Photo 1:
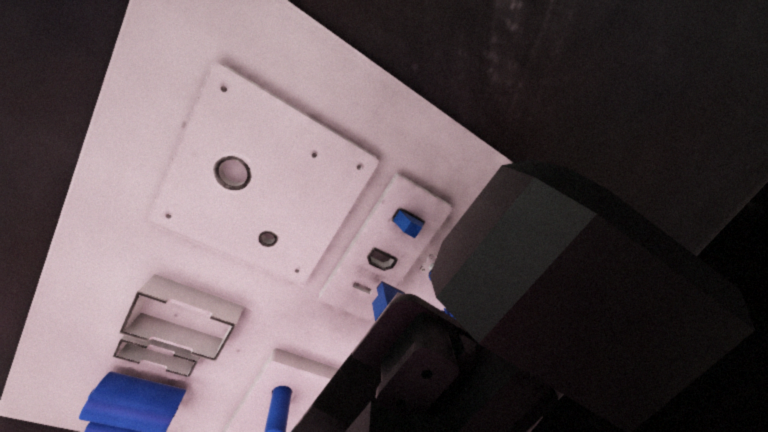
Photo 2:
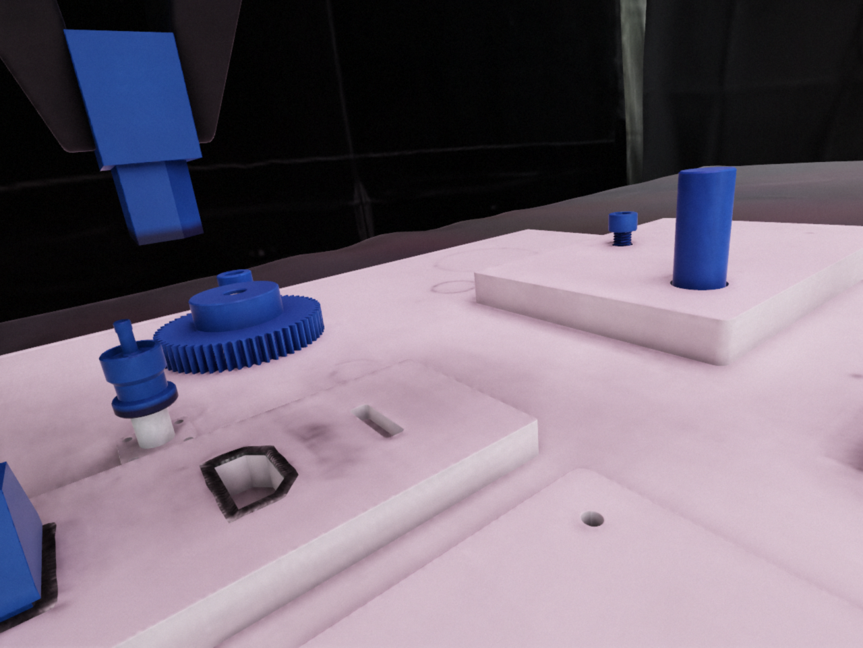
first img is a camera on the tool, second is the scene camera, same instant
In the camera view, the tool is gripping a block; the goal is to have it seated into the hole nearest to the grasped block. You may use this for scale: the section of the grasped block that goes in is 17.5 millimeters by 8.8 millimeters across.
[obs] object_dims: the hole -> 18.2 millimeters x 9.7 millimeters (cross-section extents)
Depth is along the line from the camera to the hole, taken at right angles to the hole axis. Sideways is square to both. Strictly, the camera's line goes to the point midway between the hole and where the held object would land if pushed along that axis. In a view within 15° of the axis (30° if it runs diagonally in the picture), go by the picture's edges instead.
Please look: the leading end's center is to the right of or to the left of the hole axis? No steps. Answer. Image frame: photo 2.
Left
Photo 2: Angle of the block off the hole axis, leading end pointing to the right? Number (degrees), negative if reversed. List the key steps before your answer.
Leading end at [166, 235]
20 mm back along its center line: [128, 92]
If it were straight, that would be at [127, 92]
The difference has a component of 0.4 px to the right
At about 8.1 px/mm, that's 0.4 / 8.1 = 0.0 mm
Its tail end leans asin(0.0 / 20) = 0° that way
Answer: 0
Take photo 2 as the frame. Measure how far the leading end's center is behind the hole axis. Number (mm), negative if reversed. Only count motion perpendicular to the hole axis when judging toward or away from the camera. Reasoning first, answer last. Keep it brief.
Photo 2: leading end at [166, 235], hole at [249, 474]
Photo 1: leading end at [389, 292], hole at [381, 260]
Let g be the gap along the axis, d the offset away from photo 2's camera, and s the offset to the right in photo 2
s ≈ -3.1 mm
In photo 2 it looks 38.1 mm out along the axis: 0.86 g + 0.51 d + 0.01 s = 38.1
In photo 1 it looks -0.3 mm across the axis (right is positive): 0.59 d - 0.81 s = -0.3
Solving: g = 47.2 mm, d = -4.8 mm
Answer: -4.8
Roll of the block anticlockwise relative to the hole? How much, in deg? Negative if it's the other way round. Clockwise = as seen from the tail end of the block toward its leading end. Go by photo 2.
-4
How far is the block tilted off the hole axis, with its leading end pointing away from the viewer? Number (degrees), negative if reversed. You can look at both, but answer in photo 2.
0
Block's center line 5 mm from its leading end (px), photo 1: [390, 297]
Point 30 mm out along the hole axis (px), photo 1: [387, 282]
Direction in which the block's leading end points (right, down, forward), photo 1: [-0.14, -0.38, 0.91]
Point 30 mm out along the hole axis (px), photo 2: [212, 329]
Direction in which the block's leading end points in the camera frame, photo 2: [0.10, 0.94, 0.32]
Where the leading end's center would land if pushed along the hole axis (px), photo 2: [236, 493]
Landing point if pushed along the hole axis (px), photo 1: [379, 254]
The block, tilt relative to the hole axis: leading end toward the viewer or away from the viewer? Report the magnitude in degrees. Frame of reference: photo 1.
0°
